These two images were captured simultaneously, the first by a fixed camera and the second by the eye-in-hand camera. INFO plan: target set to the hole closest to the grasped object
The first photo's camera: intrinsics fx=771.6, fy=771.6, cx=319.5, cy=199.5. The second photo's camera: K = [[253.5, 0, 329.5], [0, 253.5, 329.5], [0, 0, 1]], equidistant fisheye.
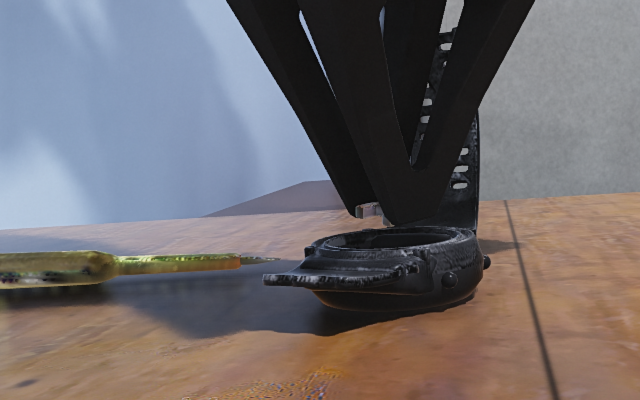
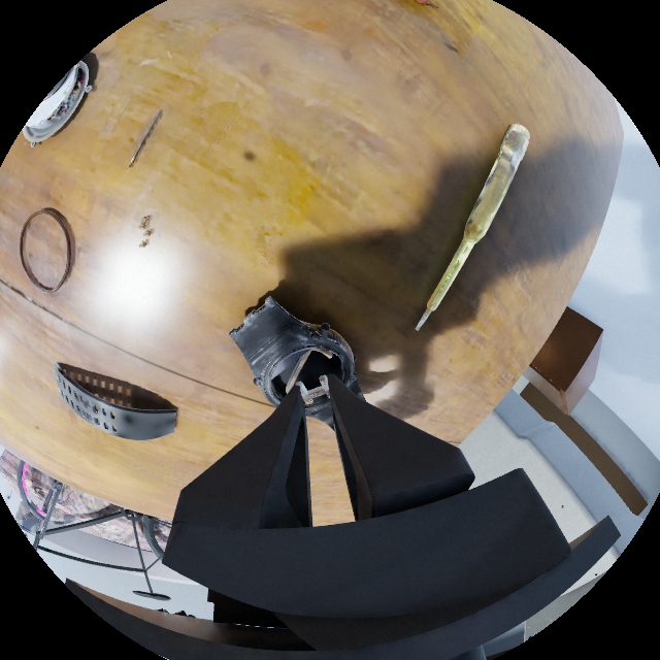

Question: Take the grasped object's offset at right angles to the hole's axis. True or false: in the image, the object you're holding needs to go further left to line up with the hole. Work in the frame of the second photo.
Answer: True

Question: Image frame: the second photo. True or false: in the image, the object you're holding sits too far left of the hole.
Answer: False

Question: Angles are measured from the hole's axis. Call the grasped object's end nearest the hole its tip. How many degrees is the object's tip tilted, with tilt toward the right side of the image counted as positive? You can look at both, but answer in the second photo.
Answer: 9°

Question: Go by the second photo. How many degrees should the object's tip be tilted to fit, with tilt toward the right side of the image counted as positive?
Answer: -9°
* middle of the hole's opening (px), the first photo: (391, 237)
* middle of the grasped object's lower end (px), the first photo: (387, 218)
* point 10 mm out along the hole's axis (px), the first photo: (389, 202)
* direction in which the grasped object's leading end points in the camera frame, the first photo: [0.01, 0.97, 0.24]
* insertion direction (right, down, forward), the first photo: [0.08, 0.99, 0.09]
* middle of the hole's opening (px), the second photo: (309, 381)
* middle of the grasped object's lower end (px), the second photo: (315, 387)
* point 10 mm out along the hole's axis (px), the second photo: (314, 395)
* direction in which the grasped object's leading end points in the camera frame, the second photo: [-0.12, -0.50, 0.86]
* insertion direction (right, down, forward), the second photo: [-0.28, -0.48, 0.83]
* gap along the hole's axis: 5 mm
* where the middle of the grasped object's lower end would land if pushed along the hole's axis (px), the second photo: (312, 380)
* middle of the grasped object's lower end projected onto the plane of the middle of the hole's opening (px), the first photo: (388, 237)
